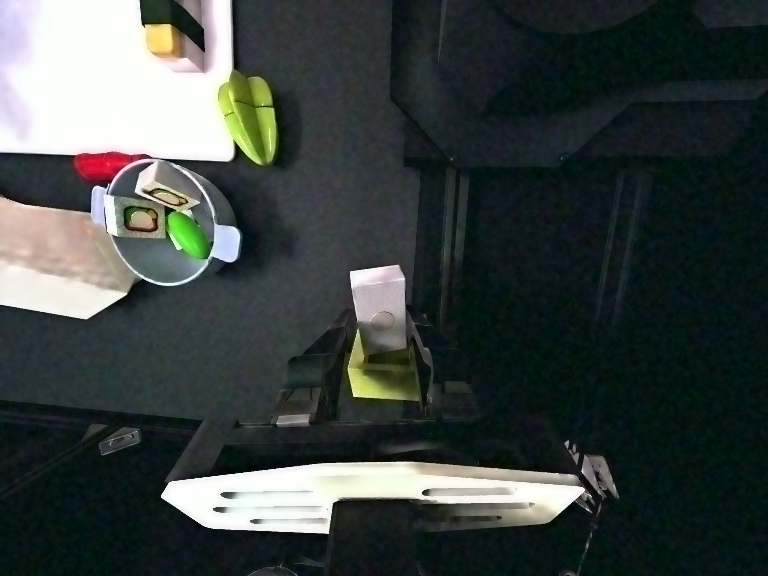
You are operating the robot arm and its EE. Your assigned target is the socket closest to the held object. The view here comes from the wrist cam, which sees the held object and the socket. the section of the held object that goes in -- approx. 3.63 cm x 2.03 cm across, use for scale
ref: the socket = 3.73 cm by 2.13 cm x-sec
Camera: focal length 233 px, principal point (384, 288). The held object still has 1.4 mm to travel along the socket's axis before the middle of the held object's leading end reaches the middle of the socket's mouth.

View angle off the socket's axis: 40°
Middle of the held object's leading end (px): (383, 343)

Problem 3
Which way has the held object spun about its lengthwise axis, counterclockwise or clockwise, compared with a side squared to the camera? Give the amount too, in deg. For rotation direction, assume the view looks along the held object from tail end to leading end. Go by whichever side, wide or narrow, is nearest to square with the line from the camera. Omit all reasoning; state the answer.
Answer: 5° counterclockwise
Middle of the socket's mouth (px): (387, 353)
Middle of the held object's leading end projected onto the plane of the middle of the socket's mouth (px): (383, 344)
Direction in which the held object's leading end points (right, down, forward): [0.07, 0.82, 0.57]

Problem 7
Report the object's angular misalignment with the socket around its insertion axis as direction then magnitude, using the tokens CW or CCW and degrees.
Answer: CCW 15

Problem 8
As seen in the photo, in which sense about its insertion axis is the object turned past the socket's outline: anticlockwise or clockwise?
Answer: anticlockwise

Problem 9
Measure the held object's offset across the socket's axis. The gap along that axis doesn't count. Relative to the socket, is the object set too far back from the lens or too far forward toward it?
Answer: Too far back from the lens, 10 mm.

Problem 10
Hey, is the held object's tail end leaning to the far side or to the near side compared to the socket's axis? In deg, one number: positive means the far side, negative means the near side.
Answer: 0

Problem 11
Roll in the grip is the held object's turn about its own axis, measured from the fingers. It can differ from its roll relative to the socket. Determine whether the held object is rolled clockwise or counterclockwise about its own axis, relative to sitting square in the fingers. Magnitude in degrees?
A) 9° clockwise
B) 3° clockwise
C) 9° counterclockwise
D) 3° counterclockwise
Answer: C
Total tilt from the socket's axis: 1°
